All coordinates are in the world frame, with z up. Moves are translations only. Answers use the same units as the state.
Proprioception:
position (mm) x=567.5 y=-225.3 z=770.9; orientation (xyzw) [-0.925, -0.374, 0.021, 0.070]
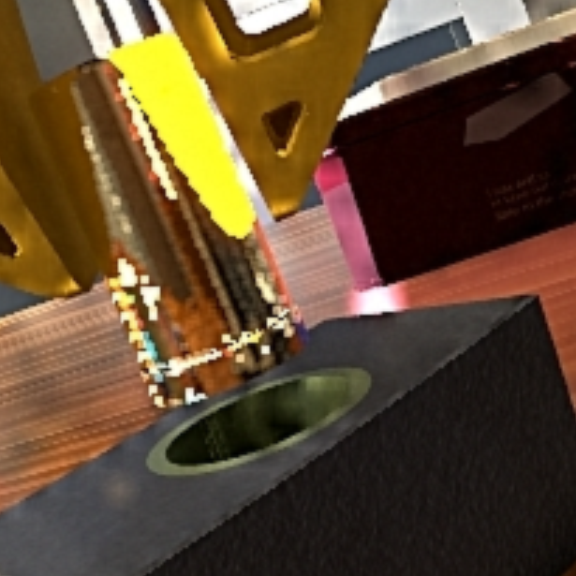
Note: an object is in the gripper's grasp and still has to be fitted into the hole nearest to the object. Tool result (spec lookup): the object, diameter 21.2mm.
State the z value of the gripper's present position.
770.9
